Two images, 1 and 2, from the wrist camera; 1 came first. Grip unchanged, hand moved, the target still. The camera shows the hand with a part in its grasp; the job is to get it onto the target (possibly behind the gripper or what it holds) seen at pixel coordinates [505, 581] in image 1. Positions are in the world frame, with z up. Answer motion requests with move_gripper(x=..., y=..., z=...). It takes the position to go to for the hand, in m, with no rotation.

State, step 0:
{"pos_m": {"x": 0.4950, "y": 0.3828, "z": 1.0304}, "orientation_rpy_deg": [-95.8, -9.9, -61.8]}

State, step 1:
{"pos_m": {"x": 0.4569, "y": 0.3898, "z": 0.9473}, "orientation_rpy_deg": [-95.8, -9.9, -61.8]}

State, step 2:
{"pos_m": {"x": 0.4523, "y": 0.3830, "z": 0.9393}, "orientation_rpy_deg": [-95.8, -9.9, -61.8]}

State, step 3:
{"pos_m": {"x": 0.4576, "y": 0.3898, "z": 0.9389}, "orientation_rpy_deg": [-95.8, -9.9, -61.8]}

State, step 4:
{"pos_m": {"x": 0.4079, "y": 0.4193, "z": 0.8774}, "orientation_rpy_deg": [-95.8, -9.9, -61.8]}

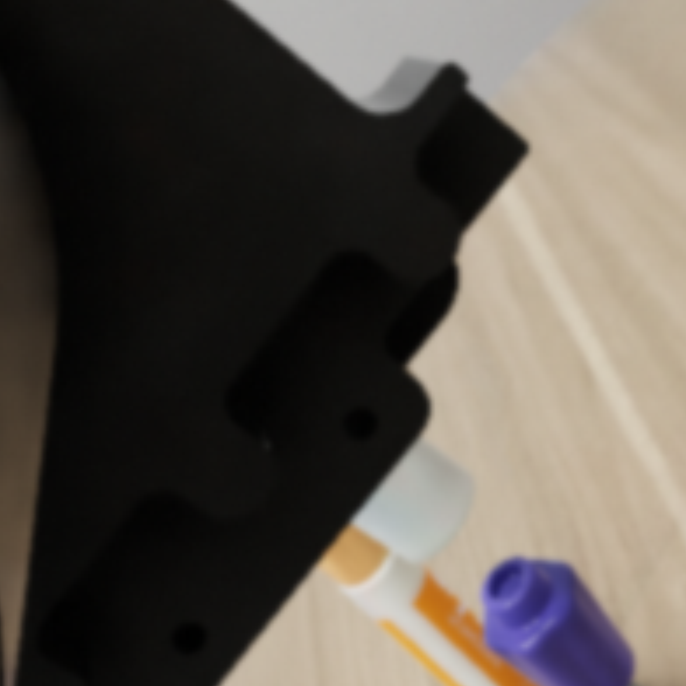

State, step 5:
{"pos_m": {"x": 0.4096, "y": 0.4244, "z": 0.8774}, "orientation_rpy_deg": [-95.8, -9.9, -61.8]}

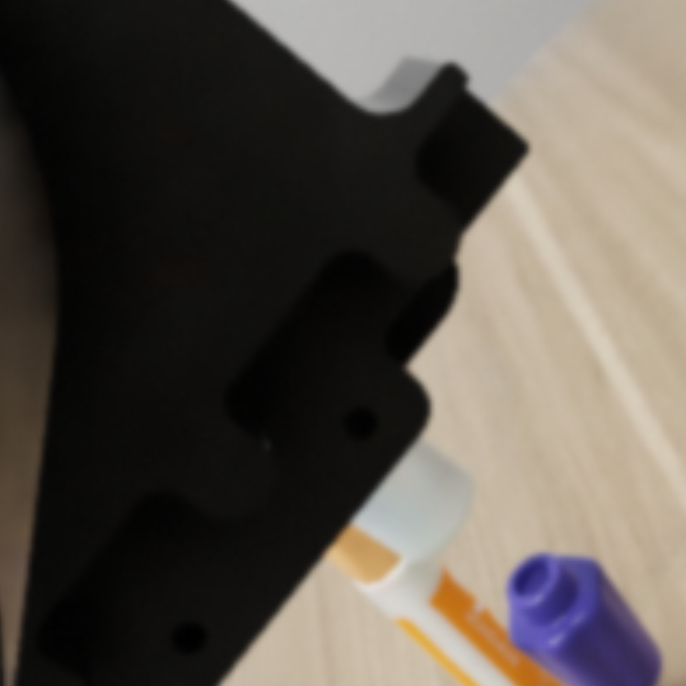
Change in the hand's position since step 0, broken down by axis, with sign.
{"x": -0.0854, "y": 0.0416, "z": -0.1530}
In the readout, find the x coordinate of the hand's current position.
0.4096 m
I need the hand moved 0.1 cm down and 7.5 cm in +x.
move_gripper(x=0.4846, y=0.4244, z=0.8764)
